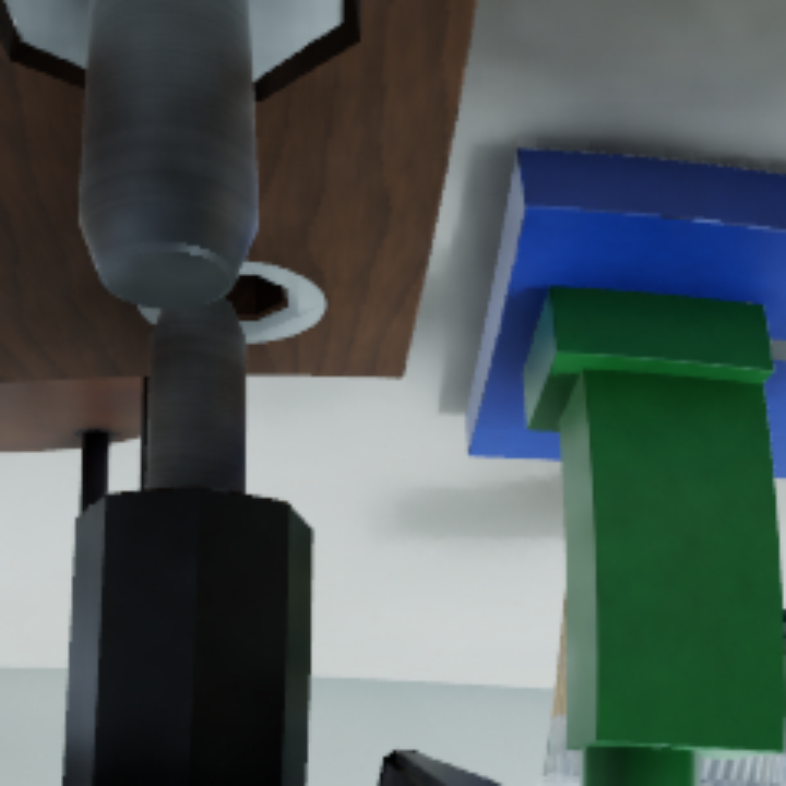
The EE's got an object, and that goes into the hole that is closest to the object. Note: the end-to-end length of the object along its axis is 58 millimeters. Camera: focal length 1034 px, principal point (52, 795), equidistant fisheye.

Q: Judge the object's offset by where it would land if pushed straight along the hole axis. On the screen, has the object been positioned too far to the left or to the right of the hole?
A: It has been positioned too far to the left.

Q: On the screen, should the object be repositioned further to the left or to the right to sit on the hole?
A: It should be repositioned further to the right.
